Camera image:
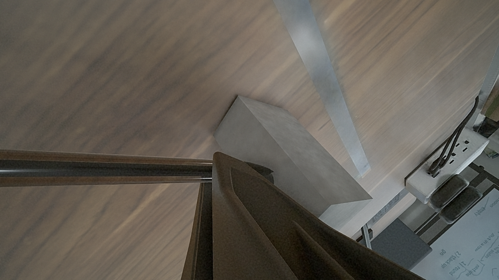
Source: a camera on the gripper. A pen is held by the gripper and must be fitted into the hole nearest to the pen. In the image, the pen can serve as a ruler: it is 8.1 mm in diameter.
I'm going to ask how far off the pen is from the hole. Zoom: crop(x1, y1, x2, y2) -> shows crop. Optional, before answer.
crop(220, 120, 320, 220)
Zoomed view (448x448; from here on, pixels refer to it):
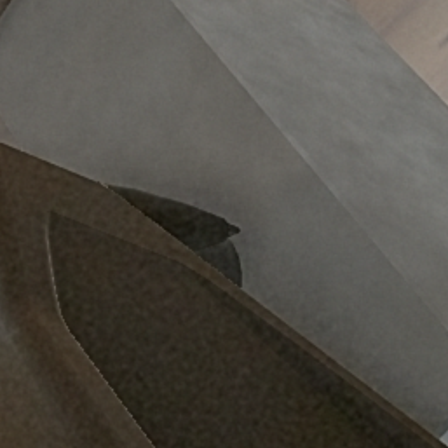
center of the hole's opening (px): [199, 276]
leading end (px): [237, 230]
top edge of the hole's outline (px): [199, 222]
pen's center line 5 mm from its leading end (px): [204, 229]
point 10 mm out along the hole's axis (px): [133, 277]
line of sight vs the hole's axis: 40 degrees
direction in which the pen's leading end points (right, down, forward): [0.70, 0.09, 0.71]
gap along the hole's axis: 0.8 mm
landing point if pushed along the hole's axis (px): [242, 230]
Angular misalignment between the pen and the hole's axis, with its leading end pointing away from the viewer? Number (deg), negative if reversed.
-1
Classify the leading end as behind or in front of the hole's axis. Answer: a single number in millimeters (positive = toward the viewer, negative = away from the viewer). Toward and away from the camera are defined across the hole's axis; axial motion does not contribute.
5.5
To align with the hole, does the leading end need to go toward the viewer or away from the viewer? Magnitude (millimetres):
away, 5.5 mm
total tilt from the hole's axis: 1 degree
